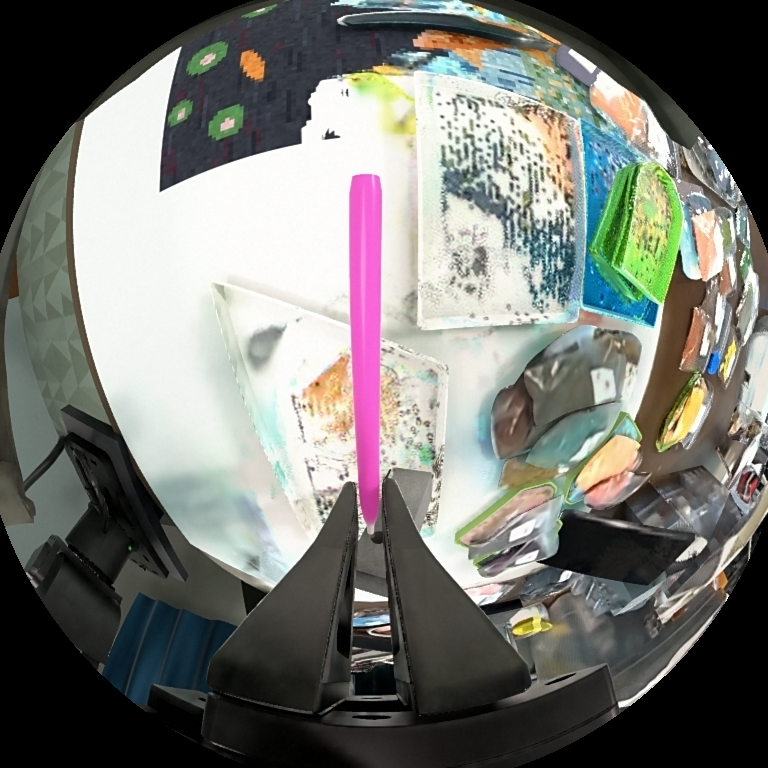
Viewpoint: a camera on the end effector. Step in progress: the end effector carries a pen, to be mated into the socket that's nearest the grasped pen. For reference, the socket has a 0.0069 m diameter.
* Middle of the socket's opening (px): (378, 537)
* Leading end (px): (370, 531)
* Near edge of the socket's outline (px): (380, 543)
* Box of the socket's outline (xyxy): [370, 531, 387, 543]
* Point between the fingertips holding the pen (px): (369, 490)
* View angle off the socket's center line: 36 degrees
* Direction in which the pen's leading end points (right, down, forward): [-0.01, 0.88, 0.48]
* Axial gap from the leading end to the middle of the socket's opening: 2 mm
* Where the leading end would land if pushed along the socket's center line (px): (371, 535)
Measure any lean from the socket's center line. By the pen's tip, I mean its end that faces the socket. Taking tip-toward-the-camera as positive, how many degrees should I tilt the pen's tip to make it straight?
7 degrees
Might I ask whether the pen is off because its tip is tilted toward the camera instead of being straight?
No
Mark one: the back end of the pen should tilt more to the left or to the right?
left
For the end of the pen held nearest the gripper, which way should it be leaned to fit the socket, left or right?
left
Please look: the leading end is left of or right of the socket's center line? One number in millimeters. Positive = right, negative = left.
-3
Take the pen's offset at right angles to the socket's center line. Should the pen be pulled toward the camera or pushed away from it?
pulled
